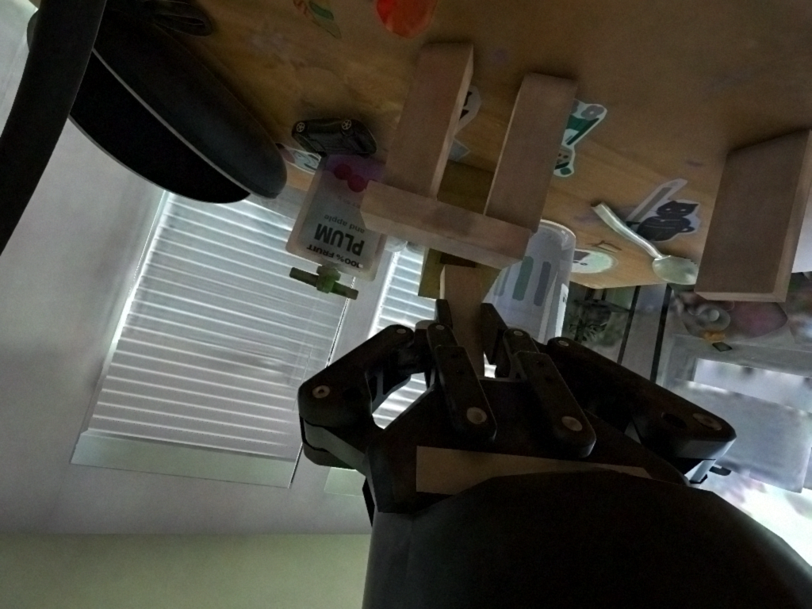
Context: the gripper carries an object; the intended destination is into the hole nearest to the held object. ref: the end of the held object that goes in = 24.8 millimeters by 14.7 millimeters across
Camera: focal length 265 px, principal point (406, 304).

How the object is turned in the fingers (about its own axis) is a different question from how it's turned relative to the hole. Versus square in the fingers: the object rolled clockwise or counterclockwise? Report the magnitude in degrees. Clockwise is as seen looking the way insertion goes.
Clockwise, 5°
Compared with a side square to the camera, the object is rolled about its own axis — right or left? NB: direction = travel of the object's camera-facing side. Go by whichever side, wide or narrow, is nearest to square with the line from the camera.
Right
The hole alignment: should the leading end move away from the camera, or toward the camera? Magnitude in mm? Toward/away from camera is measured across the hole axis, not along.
Toward, 4 mm
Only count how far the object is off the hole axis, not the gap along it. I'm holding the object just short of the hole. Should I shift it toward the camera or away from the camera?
I should shift it toward the camera.
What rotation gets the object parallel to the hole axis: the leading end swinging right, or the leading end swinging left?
Right
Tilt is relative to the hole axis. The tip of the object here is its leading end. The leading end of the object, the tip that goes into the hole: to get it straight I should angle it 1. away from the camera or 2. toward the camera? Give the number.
1
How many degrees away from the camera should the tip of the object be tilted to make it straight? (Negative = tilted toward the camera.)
11°
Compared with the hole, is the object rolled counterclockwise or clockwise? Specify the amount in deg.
Clockwise, 1°
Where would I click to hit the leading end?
(459, 271)
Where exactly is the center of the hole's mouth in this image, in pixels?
(460, 258)
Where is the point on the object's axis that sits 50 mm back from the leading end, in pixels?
(460, 339)
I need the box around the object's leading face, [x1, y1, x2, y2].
[440, 263, 480, 278]
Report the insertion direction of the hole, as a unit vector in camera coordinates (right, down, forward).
[0.14, -0.81, 0.57]
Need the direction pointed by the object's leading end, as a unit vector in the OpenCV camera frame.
[0.08, -0.90, 0.42]
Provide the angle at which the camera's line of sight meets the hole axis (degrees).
44°
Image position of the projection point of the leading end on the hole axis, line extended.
(459, 267)
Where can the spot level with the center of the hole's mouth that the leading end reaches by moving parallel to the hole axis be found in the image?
(460, 262)
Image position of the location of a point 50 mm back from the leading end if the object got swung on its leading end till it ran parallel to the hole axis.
(457, 333)
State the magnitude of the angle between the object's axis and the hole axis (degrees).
11°
